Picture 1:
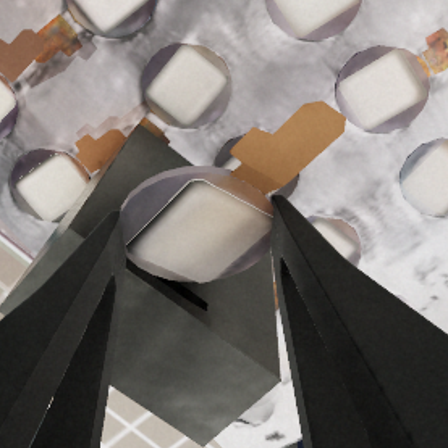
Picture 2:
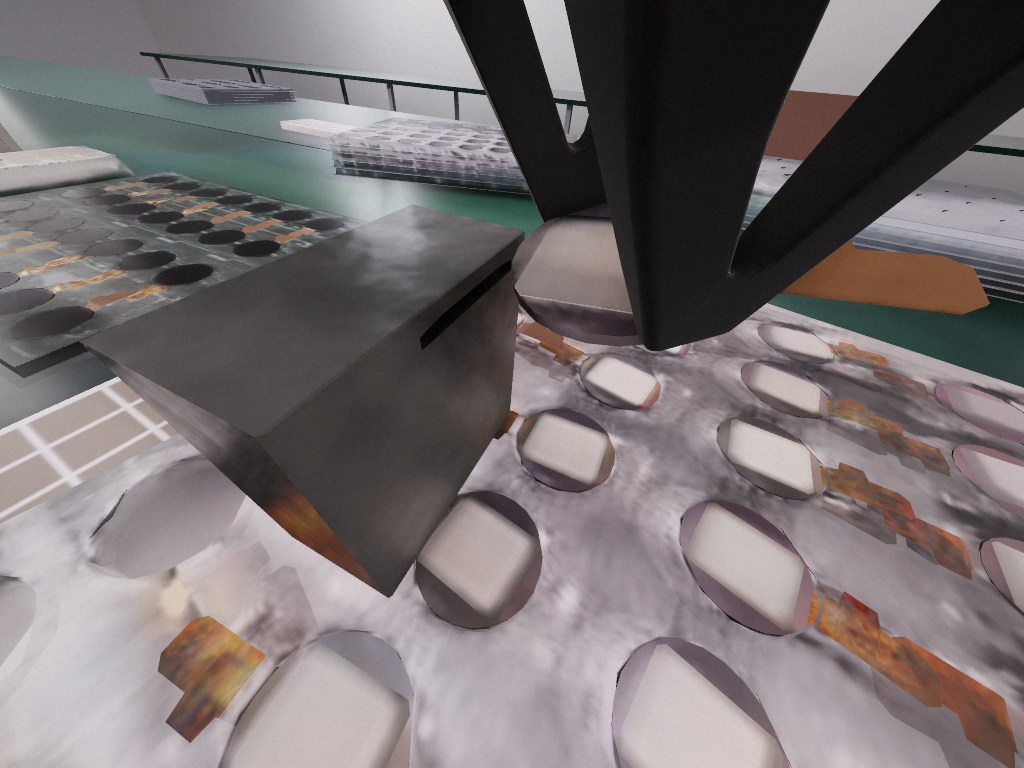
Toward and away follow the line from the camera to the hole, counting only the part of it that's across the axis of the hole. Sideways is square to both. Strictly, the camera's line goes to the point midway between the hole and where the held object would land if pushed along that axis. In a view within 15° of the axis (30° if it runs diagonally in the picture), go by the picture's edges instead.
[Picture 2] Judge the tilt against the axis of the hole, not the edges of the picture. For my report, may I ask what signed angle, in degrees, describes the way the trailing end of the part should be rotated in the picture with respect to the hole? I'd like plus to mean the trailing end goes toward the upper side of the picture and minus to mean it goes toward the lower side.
-9°
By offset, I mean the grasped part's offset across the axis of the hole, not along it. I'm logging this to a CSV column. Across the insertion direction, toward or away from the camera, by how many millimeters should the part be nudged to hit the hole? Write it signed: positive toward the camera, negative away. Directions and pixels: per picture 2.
-2.2
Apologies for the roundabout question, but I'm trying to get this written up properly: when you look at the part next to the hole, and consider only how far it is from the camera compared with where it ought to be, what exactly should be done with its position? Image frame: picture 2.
Move it farther from the camera
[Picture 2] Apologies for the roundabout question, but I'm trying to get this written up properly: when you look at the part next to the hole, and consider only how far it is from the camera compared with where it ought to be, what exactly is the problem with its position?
It's too close to the camera
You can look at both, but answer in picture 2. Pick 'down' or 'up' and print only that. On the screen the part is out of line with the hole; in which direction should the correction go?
down
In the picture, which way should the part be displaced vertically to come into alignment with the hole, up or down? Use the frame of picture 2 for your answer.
Down
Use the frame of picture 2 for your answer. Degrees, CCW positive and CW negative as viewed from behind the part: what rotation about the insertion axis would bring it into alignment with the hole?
-14°
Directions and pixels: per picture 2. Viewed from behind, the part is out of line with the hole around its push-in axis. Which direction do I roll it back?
Clockwise
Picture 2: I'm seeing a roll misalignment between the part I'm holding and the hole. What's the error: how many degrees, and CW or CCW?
14° CCW
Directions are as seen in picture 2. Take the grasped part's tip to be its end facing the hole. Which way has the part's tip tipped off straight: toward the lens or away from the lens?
Away from the lens, by 3°.
